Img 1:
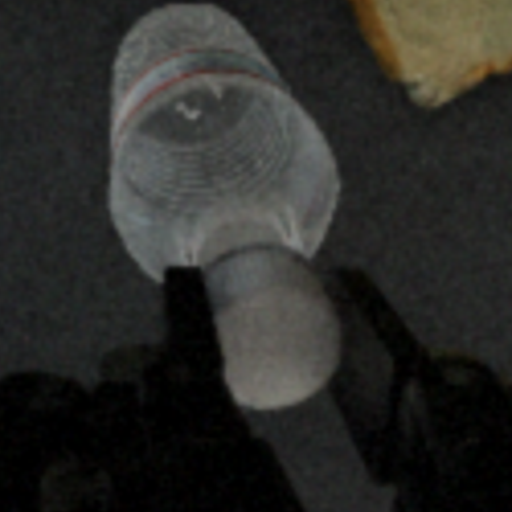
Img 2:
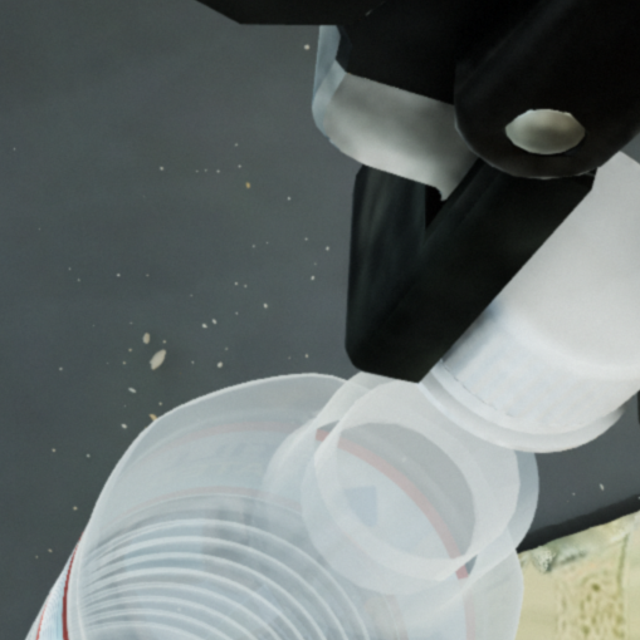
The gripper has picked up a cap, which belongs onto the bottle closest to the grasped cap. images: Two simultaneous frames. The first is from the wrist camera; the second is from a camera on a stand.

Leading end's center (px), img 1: (256, 306)
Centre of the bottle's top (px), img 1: (244, 265)
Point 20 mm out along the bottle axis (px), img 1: (257, 307)
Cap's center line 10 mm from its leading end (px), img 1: (265, 331)
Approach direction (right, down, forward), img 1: [0.04, -0.36, 0.93]
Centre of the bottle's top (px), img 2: (430, 467)
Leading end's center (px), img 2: (515, 326)
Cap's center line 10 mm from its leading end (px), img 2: (560, 279)
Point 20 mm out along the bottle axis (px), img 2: (499, 399)
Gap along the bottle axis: 27.8 mm
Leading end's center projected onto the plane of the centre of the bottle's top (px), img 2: (417, 429)
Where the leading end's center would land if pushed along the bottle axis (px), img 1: (238, 247)
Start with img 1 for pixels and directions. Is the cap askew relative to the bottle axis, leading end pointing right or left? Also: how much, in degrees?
2° left
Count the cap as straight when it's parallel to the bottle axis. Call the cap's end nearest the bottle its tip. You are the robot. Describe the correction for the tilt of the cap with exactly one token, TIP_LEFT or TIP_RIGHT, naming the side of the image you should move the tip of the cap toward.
TIP_RIGHT
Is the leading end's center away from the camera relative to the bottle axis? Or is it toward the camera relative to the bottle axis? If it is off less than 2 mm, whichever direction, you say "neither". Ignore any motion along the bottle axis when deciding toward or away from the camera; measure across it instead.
Toward
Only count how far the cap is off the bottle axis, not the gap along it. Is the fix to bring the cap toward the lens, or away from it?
Away from the lens, 4.7 mm.
